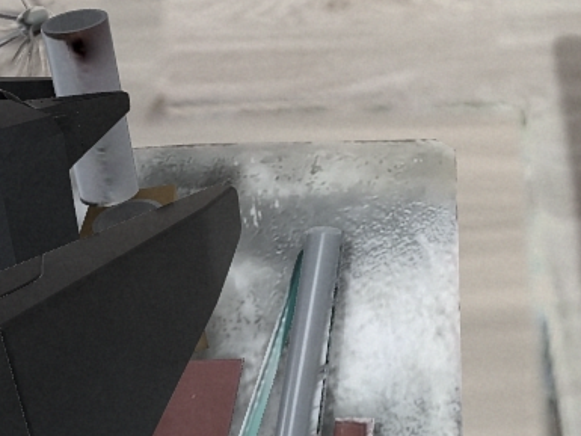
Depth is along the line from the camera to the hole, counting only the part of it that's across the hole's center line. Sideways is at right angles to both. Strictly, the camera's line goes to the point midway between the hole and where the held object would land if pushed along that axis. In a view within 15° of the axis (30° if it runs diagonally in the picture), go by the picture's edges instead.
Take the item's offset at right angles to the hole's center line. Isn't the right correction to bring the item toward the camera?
Yes
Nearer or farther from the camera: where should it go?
nearer
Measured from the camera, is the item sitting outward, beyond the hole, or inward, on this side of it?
Outward
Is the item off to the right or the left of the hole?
It's off to the left.
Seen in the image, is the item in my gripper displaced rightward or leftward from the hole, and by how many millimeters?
Leftward, 6.5 mm
